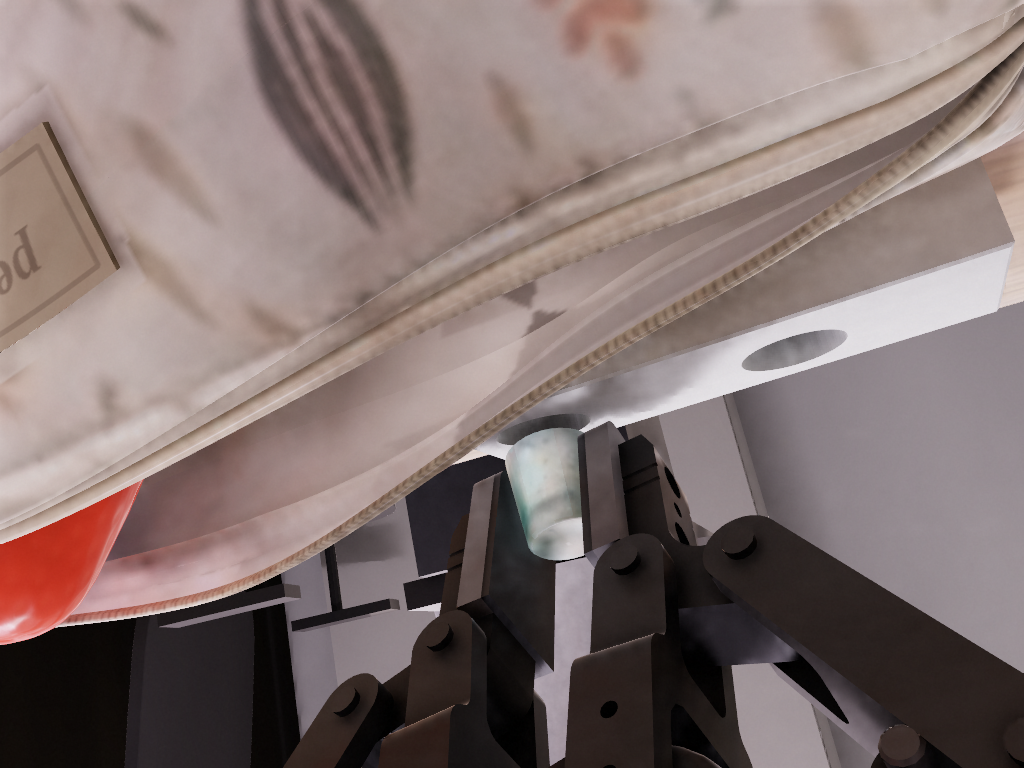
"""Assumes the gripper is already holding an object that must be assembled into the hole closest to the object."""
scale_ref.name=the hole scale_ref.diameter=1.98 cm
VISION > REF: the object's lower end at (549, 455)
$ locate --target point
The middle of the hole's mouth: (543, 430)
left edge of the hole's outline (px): (496, 440)
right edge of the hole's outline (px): (590, 419)
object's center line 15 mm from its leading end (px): (565, 518)
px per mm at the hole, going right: 4.9
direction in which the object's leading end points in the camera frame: [-0.17, -0.76, 0.62]
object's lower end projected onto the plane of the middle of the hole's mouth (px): (544, 429)
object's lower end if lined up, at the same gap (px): (549, 455)
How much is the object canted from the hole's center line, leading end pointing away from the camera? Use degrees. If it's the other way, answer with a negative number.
20
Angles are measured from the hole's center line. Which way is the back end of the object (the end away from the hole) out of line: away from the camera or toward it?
Toward it
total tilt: 20°
